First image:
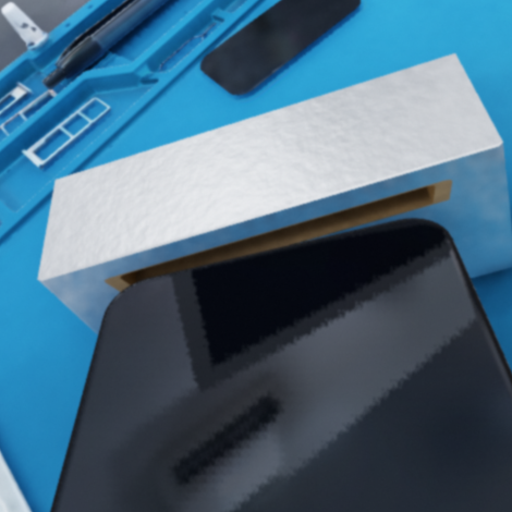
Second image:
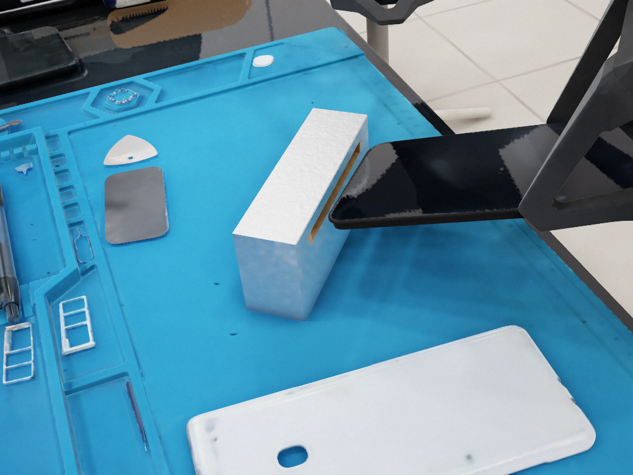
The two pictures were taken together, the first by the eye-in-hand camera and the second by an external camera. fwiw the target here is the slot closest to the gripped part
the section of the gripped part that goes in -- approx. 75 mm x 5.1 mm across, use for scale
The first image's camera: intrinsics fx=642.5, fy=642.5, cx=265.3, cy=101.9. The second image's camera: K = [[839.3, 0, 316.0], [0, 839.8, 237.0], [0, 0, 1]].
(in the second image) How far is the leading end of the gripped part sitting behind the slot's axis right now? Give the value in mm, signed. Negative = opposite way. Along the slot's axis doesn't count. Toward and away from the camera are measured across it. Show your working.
The second image: leading end at [349, 184], slot at [337, 188]
The first image: leading end at [276, 255], slot at [275, 239]
Let g be the gap along the axis, d the offset away from the second image's camera, and s the offset downward in the second image
s ≈ -3.2 mm
In the second image it looks 5.9 mm out along the axis: 0.96 g + 0.29 d = 5.9
In the first image it looks -0.4 mm across the axis (right is positive): 0.9 d - 0.44 s = -0.4
Solving: g = 6.8 mm, d = -2.0 mm
Answer: -2.0

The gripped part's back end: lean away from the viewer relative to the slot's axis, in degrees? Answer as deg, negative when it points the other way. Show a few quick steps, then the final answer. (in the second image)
If it were straight, the gripped part would be seen about 74° from end-on
It's seen about 64° from end-on
Its back end leans 74 - 64 = 10° toward the viewer, so its leading end points away from the viewer
Answer: -10

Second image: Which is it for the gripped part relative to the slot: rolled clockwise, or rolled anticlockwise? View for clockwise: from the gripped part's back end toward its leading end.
clockwise

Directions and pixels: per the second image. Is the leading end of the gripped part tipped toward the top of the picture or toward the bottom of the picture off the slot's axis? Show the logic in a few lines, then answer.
Leading end at [349, 184]
50 mm back along its center line: [445, 176]
If it were straight, that would be at [448, 199]
The difference has a component of 21.7 px toward the top of the picture
At about 2.11 px/mm, that's 21.7 / 2.11 = 10.3 mm
Its back end leans asin(10.3 / 50) = 12° that way, so its leading end points toward the bottom of the picture
Answer: down

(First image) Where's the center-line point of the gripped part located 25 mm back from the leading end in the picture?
[280, 344]

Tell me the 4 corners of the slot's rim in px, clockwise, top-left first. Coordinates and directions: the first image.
[121, 275], [434, 184], [438, 202], [134, 289]

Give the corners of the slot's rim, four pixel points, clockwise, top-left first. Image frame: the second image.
[359, 141], [360, 151], [312, 241], [311, 230]

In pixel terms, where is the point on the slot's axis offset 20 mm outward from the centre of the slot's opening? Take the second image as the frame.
[375, 194]

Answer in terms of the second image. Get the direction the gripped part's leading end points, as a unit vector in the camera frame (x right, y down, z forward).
[-0.88, 0.04, 0.47]

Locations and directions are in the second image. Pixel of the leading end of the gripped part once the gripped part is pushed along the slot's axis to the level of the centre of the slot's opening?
[336, 182]

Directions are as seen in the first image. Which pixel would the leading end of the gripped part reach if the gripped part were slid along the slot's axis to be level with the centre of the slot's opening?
[272, 230]
